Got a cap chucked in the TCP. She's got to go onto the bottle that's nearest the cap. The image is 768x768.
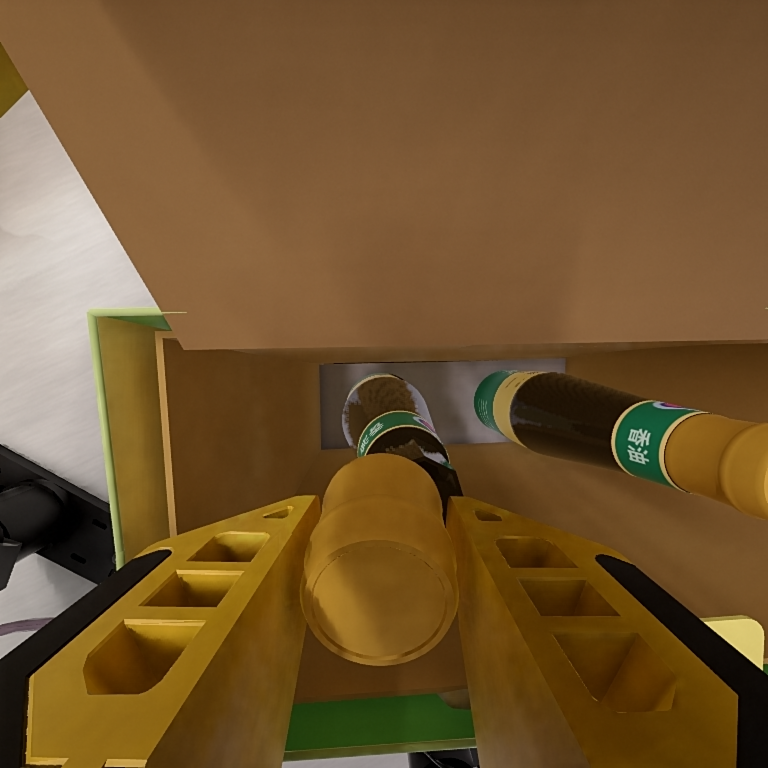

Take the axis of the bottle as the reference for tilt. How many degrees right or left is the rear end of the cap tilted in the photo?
7.2° left.
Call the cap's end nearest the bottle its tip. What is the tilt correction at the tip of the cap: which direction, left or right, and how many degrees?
Left, 7.2°
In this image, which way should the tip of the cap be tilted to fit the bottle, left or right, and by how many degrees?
Left, 7.2 degrees
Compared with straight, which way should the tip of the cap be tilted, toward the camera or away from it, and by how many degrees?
Away from the camera, 8.0°
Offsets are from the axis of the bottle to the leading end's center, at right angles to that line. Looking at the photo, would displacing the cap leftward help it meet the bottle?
No
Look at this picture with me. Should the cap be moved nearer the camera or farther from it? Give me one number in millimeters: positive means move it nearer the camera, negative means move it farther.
-4 mm
